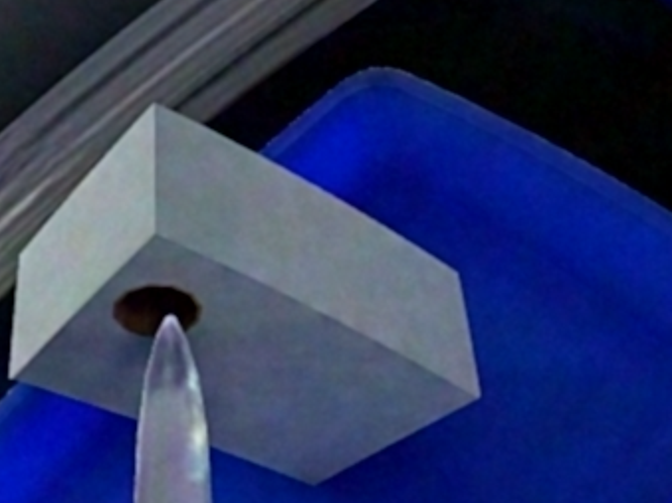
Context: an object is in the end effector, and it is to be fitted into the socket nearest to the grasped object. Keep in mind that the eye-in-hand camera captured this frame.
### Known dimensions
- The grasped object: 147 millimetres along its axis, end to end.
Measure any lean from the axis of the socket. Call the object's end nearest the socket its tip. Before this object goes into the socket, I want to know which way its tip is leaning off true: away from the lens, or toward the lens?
Toward the lens
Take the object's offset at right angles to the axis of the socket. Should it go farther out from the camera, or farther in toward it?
Farther out from the camera, 1.8 mm.
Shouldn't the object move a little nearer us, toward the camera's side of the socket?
No
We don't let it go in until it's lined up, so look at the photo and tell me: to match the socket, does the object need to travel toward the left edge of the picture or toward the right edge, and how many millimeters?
Toward the left edge, 2.7 mm
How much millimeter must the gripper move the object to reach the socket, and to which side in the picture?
2.7 mm to the left
